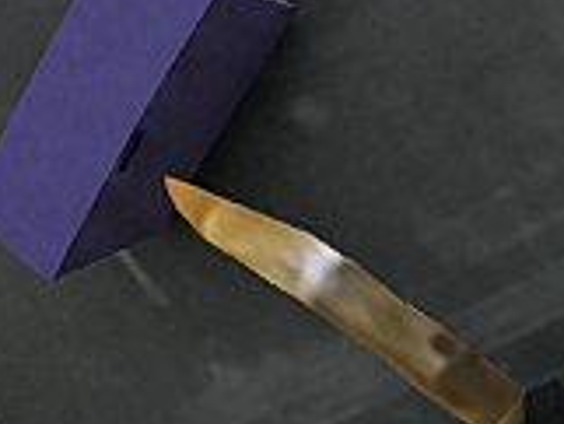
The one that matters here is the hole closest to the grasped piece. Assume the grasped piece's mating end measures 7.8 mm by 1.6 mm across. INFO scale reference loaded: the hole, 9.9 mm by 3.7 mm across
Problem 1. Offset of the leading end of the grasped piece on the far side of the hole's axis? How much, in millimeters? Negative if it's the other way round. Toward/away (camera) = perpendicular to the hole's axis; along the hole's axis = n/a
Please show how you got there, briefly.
Leading end at (163, 178), hole at (131, 152)
Gap along the axis ≈ 7.5 mm
Pushed straight in, it lands at (132, 155)
Its miss has a component of 3.4 px away from the camera
Scale that way ≈ 1.78 px/mm
Offset = 3.4 / 1.78 = 1.9 mm
=> +1.9
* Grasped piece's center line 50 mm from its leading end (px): (388, 341)
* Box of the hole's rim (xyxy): [116, 129, 146, 174]
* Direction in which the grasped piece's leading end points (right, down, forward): [-0.81, -0.58, -0.04]
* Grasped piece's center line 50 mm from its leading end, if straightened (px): (388, 342)
